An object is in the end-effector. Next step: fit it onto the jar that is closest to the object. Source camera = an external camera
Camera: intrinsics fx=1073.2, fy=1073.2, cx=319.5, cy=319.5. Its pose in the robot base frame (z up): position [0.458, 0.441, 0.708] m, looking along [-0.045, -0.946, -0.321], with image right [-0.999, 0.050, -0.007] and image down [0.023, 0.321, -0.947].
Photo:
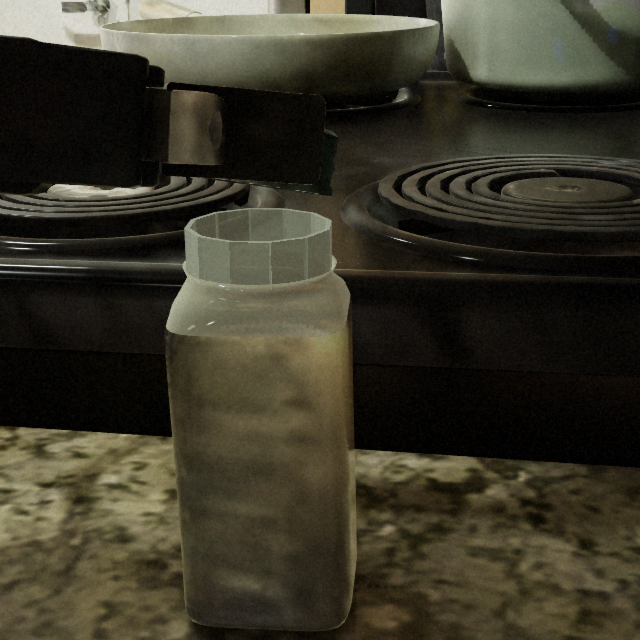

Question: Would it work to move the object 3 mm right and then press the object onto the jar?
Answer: Not yet. Swing the object's upper end 10 degrees left and 12 degrees towards the camera, pivoting on its bottom. Then make that move, and slide it straight on.

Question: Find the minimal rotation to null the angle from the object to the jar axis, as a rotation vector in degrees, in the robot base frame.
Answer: [-12, 9, 0]

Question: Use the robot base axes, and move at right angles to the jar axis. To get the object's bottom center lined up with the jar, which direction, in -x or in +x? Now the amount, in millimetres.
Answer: 3 mm -x

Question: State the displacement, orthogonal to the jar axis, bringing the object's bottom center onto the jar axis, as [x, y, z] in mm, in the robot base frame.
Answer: [-3.0, -0.4, 0.0]

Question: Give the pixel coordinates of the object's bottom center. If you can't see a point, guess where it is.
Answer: (246, 184)

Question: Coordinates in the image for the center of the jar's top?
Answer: (258, 224)

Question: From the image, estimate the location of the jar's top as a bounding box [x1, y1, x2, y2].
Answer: [185, 208, 331, 242]

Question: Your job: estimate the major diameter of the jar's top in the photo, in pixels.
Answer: 146

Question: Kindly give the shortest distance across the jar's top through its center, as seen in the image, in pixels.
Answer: 35

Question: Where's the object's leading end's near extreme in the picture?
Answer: (249, 184)

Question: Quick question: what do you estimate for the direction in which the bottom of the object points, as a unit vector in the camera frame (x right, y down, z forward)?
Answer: [-0.15, 0.98, 0.11]

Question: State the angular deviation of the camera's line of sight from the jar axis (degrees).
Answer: 76

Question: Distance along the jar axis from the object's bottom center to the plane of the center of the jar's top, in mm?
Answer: 11 mm

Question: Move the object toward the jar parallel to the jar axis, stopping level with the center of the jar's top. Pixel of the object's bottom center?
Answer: (247, 224)
